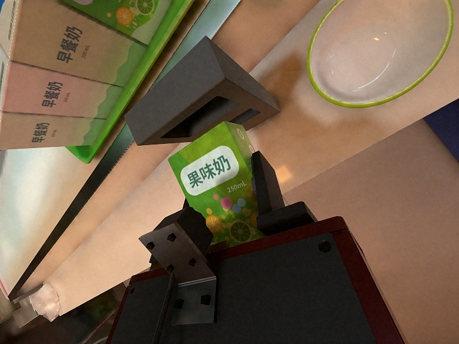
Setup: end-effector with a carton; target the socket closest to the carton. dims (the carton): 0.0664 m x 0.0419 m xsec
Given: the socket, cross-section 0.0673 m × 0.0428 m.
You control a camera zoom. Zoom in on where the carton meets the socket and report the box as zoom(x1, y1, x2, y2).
zoom(100, 40, 310, 250)
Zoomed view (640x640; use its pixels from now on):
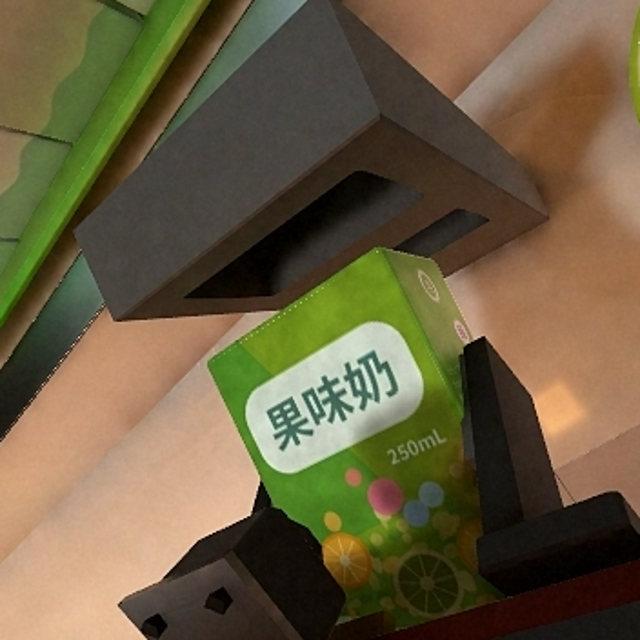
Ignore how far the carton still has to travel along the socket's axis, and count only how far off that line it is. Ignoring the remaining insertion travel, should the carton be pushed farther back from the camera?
No.
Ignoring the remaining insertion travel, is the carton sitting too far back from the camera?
Yes.
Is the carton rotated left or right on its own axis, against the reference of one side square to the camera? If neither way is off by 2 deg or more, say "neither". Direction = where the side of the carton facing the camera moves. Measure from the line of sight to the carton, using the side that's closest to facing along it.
Left
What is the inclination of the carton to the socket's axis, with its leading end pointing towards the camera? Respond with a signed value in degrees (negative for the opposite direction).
-2
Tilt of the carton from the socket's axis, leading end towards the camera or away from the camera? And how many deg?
2 deg away
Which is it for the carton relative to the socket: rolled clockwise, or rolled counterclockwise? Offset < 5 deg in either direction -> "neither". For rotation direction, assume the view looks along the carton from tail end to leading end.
neither
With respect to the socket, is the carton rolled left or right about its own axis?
Right
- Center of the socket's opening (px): (306, 246)
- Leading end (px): (321, 307)
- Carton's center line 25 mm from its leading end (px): (357, 381)
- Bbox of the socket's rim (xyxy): [179, 167, 428, 300]
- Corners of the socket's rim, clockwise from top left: (179, 300), (359, 167), (428, 194), (272, 296)
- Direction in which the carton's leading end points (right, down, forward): [-0.44, -0.90, 0.03]
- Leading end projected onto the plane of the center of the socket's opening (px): (298, 255)
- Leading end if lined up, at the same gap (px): (331, 299)
